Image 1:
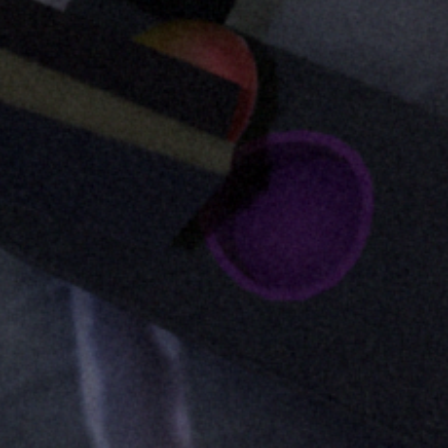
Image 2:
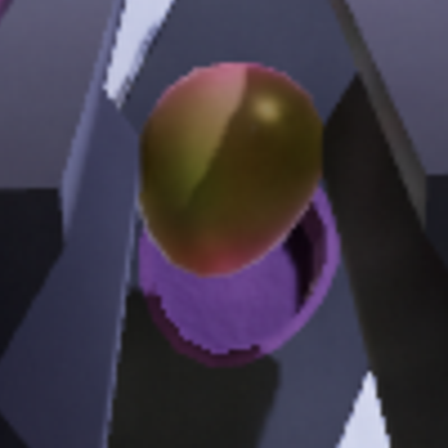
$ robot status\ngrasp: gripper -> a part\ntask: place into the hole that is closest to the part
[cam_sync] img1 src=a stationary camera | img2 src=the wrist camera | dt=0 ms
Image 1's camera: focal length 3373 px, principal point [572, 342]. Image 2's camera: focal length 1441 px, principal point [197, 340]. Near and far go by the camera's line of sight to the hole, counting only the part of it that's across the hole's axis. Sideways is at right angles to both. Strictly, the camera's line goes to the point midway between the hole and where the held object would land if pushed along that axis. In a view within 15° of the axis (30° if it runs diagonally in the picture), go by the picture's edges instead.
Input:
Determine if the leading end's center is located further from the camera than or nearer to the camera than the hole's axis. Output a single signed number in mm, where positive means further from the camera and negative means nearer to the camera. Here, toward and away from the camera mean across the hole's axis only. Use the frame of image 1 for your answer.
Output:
+3.2
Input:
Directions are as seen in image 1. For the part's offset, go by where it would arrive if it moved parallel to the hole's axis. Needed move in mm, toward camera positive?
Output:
3.2 mm
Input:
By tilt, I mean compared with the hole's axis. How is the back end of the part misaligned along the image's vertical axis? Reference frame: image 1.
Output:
Tilted down
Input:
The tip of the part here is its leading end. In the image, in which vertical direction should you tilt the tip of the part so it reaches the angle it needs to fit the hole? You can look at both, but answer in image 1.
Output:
Down
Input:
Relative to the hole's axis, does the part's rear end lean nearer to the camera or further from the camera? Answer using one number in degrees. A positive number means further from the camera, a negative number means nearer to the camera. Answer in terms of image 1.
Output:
+8
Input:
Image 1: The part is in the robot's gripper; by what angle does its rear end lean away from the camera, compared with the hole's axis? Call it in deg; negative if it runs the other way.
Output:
+8
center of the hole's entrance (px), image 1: [283, 214]
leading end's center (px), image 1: [196, 100]
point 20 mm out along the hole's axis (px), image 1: [199, 153]
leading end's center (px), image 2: [226, 175]
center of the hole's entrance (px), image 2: [240, 258]
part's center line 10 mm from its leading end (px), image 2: [247, 148]
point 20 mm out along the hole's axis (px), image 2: [280, 187]
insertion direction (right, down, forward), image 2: [-0.16, 0.28, 0.94]
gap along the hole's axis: 22.2 mm
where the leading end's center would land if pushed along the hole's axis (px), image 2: [188, 256]
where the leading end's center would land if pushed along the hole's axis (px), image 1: [289, 171]
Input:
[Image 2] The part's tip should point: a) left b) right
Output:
b
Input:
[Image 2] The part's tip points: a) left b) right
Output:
a
